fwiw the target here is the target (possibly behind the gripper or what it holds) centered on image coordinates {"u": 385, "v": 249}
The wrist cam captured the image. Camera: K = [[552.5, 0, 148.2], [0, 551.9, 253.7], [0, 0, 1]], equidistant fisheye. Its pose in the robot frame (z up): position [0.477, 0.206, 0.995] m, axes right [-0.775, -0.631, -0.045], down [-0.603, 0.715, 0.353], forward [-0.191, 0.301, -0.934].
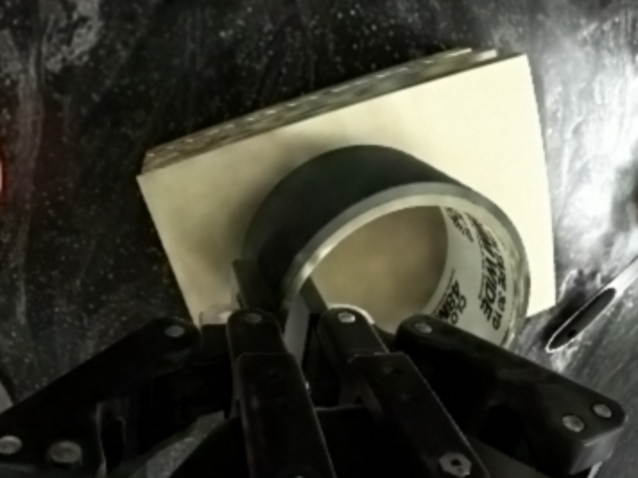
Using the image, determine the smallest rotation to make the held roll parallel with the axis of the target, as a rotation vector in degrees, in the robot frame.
[1, 2, 0]

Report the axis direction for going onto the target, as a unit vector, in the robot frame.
[0.00, 0.00, -1.00]

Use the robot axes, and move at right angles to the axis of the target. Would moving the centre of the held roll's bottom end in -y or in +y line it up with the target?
-y

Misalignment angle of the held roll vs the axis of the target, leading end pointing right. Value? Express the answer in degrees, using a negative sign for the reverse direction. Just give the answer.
-1

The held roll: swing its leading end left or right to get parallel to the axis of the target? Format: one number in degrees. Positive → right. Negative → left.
1

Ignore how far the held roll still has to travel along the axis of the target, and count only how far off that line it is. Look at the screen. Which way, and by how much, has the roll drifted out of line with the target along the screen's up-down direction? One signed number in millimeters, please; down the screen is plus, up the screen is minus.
+3.8 mm

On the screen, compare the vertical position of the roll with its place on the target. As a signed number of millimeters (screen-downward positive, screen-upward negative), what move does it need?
-3.8 mm
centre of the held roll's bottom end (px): [356, 261]
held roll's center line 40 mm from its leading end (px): [396, 313]
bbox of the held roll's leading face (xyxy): [239, 144, 460, 360]
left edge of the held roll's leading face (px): [239, 260]
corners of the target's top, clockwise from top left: [134, 176], [528, 51], [556, 305], [230, 424]
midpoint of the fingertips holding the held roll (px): [264, 287]
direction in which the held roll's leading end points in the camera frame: [0.03, -0.38, 0.93]
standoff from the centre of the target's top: 3.4 mm
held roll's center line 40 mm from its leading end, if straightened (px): [395, 309]
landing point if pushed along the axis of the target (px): [354, 258]
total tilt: 2 degrees
